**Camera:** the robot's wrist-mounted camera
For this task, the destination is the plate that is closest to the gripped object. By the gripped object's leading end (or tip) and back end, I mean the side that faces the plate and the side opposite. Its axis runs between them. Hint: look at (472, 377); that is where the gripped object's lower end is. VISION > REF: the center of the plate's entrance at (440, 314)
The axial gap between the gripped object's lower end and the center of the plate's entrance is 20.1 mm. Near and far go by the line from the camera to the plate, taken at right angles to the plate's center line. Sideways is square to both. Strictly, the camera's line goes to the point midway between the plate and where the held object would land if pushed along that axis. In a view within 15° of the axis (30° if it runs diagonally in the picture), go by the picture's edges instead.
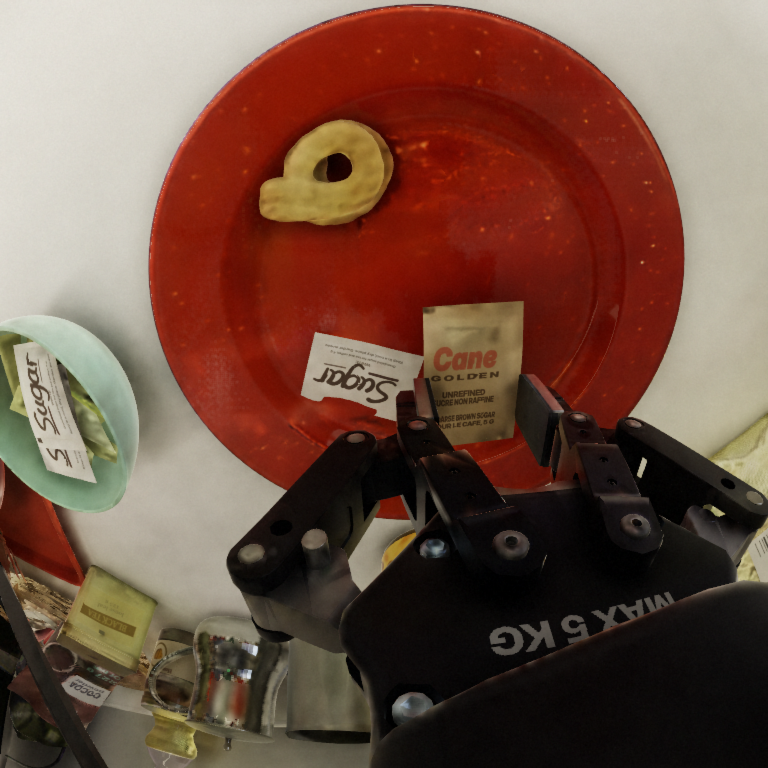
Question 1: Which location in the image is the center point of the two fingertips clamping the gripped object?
(471, 398)

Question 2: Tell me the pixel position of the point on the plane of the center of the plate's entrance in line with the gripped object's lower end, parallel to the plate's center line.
(462, 355)

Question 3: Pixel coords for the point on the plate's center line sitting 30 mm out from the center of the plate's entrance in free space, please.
(454, 343)

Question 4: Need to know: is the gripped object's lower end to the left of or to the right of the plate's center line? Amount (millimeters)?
0.7 mm right

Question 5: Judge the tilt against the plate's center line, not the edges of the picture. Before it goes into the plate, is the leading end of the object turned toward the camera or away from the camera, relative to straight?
away

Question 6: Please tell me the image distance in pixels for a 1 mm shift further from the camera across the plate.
2.2

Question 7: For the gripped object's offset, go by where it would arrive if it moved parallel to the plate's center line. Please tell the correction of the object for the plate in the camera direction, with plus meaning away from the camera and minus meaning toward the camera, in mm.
-22.4 mm

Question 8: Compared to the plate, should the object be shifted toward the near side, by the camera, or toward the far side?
Toward the near side, 22.4 mm.
